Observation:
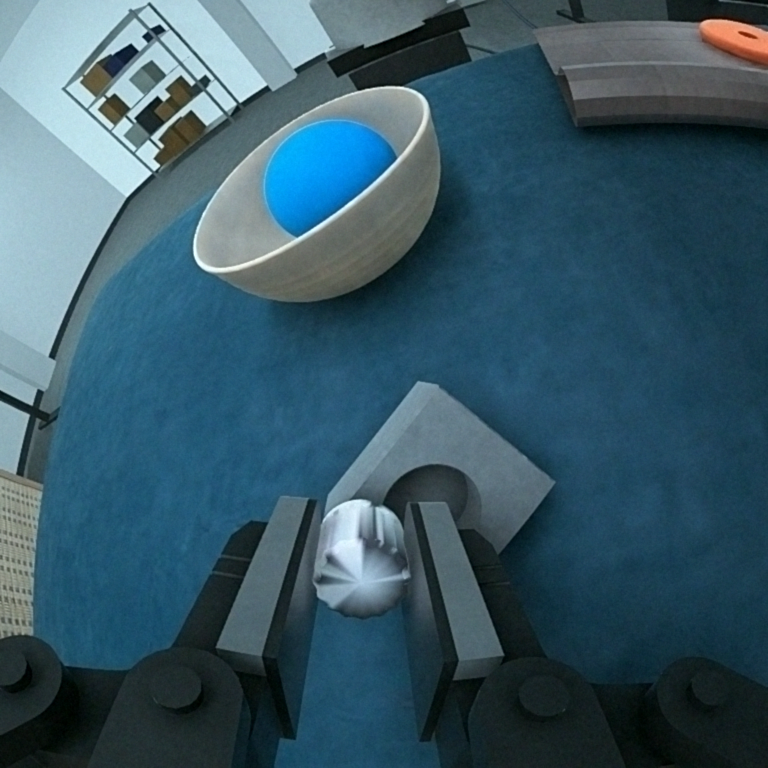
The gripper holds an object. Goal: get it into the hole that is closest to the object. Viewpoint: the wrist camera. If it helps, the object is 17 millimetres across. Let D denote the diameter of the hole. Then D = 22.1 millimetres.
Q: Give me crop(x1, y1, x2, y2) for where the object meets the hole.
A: crop(180, 280, 620, 720)
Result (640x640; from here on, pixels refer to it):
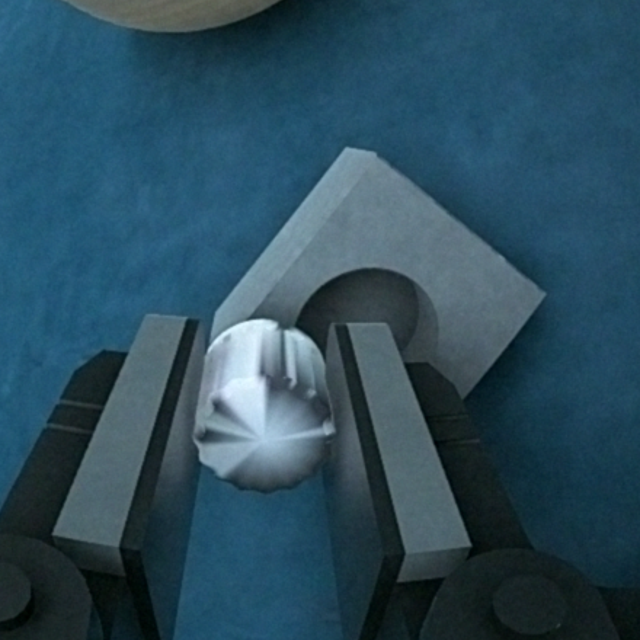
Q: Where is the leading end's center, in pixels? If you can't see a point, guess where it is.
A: [263, 377]
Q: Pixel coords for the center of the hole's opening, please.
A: [367, 339]
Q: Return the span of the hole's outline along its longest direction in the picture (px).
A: 149
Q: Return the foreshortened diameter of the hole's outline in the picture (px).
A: 133
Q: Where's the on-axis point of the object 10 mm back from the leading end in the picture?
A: [264, 409]
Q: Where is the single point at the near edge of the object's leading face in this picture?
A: [246, 321]
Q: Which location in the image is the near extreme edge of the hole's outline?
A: [349, 270]
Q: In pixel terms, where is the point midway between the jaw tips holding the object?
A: [264, 413]
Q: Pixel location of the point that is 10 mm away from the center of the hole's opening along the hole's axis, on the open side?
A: [382, 366]
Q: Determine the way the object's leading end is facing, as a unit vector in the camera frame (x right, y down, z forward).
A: [-0.06, 0.00, 1.00]
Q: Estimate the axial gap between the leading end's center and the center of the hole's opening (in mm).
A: 5.6
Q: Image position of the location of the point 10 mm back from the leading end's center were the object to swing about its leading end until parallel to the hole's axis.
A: [265, 411]
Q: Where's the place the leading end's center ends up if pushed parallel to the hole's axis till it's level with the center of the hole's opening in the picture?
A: [263, 361]
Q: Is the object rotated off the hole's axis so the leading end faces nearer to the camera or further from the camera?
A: further
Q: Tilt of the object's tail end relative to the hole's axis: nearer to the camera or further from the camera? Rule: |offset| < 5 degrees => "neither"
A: neither
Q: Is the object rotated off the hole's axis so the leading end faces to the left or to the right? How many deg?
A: 0 degrees
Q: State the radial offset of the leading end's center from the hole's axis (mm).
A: 15.6
